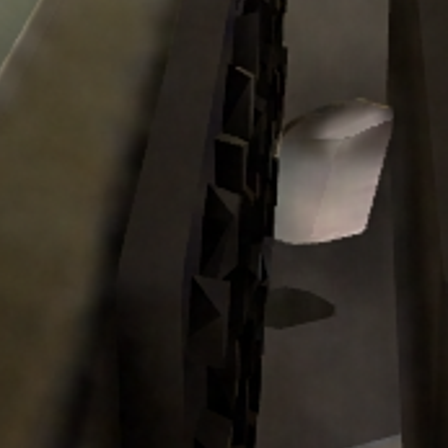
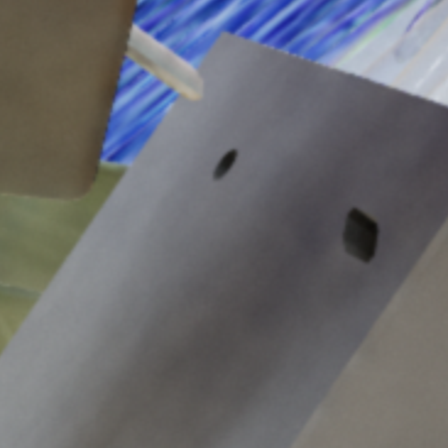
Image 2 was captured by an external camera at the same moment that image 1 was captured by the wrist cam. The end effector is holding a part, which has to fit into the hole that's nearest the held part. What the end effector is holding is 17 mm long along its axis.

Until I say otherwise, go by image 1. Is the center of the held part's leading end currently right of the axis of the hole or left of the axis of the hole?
Right
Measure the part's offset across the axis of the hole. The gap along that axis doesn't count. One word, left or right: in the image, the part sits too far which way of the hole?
right
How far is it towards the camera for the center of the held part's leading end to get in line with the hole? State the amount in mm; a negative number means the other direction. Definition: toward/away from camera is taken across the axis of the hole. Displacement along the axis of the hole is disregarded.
-2
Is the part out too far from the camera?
No
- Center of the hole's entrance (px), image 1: (282, 307)
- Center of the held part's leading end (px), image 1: (310, 235)
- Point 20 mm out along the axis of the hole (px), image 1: (312, 186)
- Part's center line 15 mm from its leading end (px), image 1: (340, 124)
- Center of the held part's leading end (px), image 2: (197, 88)
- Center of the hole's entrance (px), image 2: (360, 234)
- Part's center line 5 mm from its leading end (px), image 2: (140, 47)
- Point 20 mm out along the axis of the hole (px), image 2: (140, 78)
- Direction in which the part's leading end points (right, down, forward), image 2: [0.78, 0.53, 0.32]
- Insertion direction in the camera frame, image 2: [0.78, 0.53, 0.33]
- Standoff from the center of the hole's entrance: 16 mm
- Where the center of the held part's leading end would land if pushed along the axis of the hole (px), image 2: (374, 215)
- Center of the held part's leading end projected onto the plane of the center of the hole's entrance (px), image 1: (285, 329)
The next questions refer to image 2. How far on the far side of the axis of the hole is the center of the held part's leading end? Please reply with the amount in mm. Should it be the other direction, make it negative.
0
